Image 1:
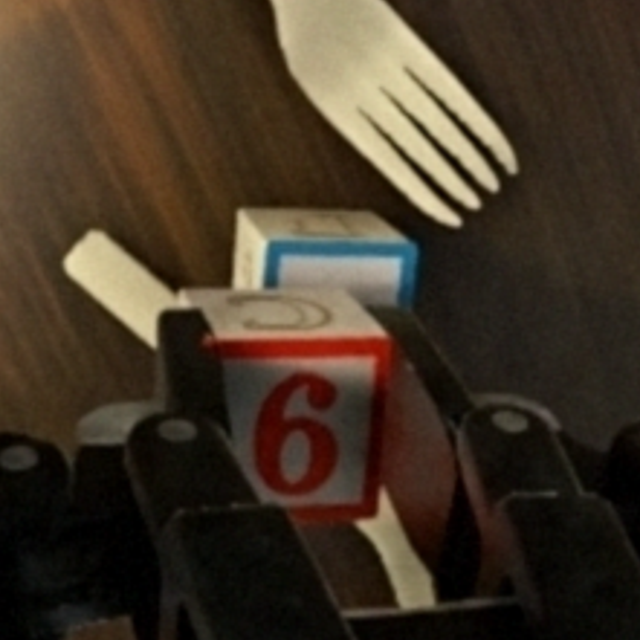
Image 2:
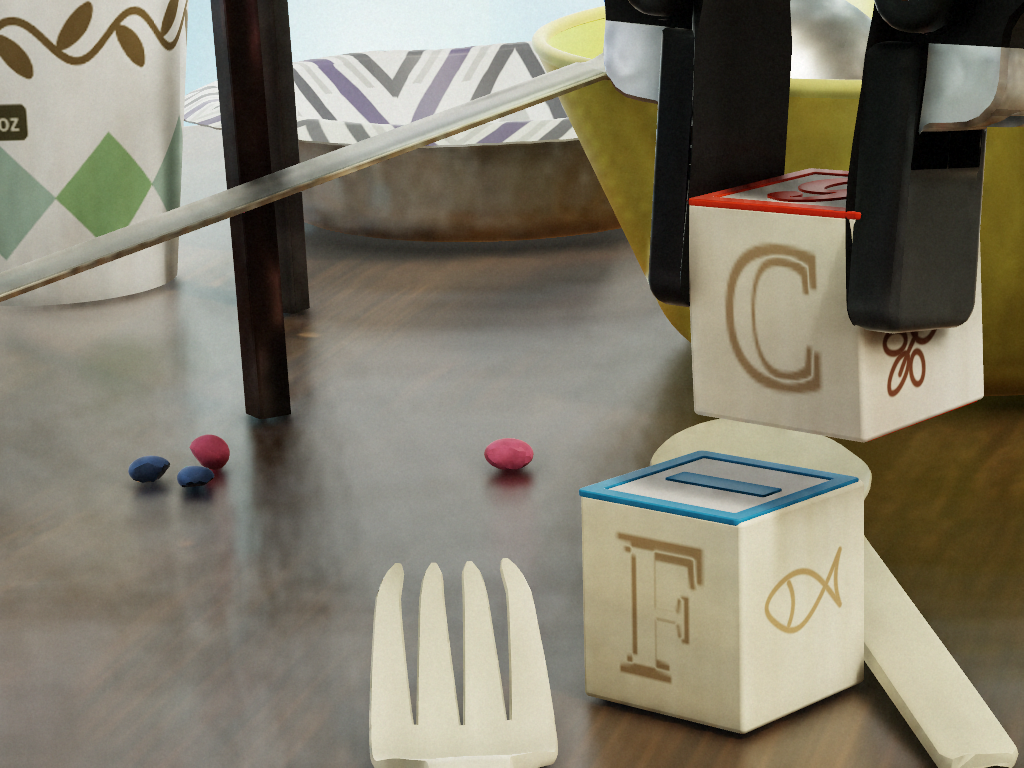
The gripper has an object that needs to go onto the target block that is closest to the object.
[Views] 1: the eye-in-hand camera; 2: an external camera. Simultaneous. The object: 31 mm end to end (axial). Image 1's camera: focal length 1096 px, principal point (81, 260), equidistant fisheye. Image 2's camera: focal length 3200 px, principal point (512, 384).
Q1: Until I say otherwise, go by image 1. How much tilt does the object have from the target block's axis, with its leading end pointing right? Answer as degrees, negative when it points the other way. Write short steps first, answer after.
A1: Leading end at (258, 370)
30 mm back along its center line: (290, 434)
If it were straight, that would be at (290, 434)
The difference has a component of 0.6 px left
At about 6.65 px/mm, that's 0.6 / 6.65 = 0.1 mm
Its tail end leans asin(0.1 / 30) = 0° that way
=> 0
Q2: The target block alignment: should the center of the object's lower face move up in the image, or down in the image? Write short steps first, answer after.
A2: Leading end at (258, 370), target block at (335, 317)
Gap along the axis ≈ 11.6 mm
Pushed straight on, it lands at (248, 350)
Its miss has a component of 32.5 px down in the image
Scale that way ≈ 5.25 px/mm
Offset = 32.5 / 5.25 = 6.2 mm
=> up
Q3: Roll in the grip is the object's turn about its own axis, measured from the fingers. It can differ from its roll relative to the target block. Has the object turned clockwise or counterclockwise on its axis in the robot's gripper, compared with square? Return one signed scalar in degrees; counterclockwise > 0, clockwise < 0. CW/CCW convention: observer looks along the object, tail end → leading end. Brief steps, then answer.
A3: Across its leading end, its midline runs from (176, 371) to (339, 369)
Square in the fingers, that would run from (176, 370) to (339, 369)
So it's rolled about 0°
=> 0
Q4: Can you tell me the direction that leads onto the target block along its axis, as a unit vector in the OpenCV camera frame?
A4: [0.00, -0.22, 0.98]
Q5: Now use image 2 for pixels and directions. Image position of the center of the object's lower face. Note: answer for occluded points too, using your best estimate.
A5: (839, 407)
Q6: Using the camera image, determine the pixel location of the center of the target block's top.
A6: (720, 482)
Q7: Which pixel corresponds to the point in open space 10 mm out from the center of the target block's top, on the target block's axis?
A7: (719, 413)
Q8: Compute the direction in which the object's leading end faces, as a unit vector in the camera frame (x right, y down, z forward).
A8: [0.03, 0.97, 0.23]
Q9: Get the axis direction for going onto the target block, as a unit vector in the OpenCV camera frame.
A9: [0.03, 0.97, 0.23]
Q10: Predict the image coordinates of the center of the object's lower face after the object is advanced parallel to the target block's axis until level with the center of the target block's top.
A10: (840, 489)
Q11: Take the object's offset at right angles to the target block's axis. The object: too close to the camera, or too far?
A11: Too close
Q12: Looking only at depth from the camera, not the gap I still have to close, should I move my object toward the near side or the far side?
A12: Toward the far side.
